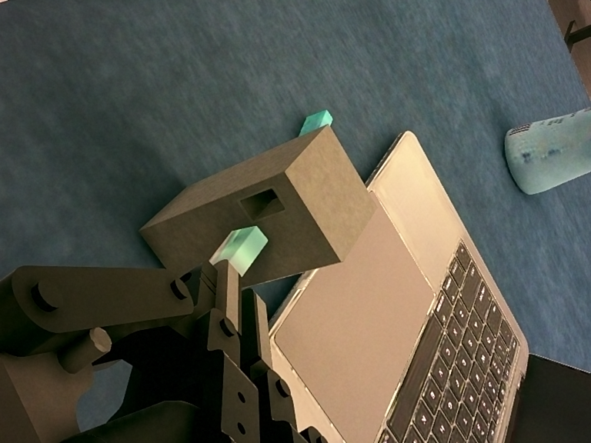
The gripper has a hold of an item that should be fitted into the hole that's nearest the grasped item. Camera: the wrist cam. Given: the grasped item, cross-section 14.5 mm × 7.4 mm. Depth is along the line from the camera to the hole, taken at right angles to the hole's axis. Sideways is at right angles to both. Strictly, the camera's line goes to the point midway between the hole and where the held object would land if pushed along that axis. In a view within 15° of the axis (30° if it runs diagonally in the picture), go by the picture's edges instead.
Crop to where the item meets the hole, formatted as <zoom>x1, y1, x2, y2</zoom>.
<zoom>180, 150, 310, 280</zoom>
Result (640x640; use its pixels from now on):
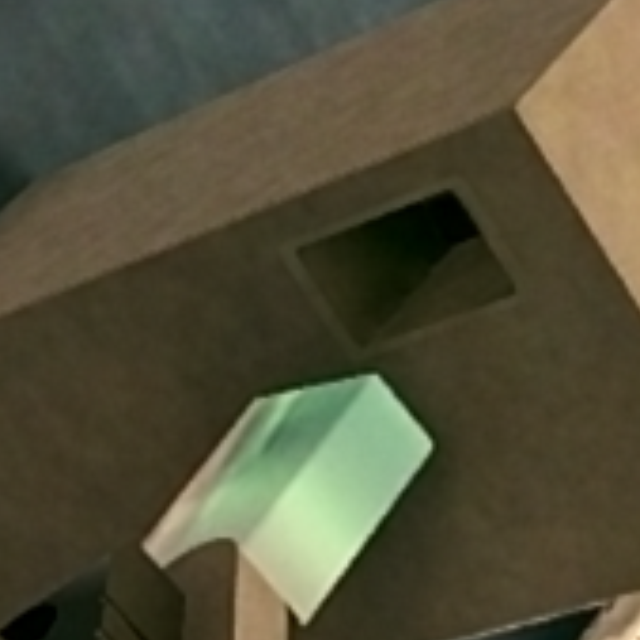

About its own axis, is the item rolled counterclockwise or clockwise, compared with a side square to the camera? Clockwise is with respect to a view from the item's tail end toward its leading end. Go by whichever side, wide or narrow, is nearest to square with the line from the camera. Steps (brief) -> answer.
Across its leading end, its midline runs from (314, 383) to (375, 456)
Square to the camera, that would run from (304, 389) to (385, 450)
So it's rolled about 25° clockwise
Final answer: clockwise

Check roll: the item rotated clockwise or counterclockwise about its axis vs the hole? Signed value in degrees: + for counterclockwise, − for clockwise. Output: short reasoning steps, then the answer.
Across its leading end, its midline runs from (314, 383) to (375, 456)
Matched to the hole, that would run from (314, 383) to (375, 456)
So it's rolled about 0°
Final answer: 0

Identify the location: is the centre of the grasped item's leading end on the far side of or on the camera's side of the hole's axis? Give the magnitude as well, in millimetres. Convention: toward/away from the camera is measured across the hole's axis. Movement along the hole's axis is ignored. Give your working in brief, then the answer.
Leading end at (344, 420), hole at (404, 271)
Gap along the axis ≈ 5.6 mm
Pushed straight in, it lands at (381, 378)
Its miss has a component of 95.9 px away from the camera
Scale that way ≈ 9.68 px/mm
Offset = 95.9 / 9.68 = 9.9 mm
Final answer: far side, 9.9 mm

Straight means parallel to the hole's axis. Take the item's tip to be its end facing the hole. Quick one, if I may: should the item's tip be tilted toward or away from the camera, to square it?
Away

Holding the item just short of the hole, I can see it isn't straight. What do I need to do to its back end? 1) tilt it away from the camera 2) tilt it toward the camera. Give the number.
2
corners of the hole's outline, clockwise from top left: (292, 250), (452, 187), (520, 293), (359, 350)
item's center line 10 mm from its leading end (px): (271, 516)
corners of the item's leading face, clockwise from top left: (254, 396), (376, 369), (438, 444), (314, 467)
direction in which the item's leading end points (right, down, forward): [0.48, -0.67, 0.56]
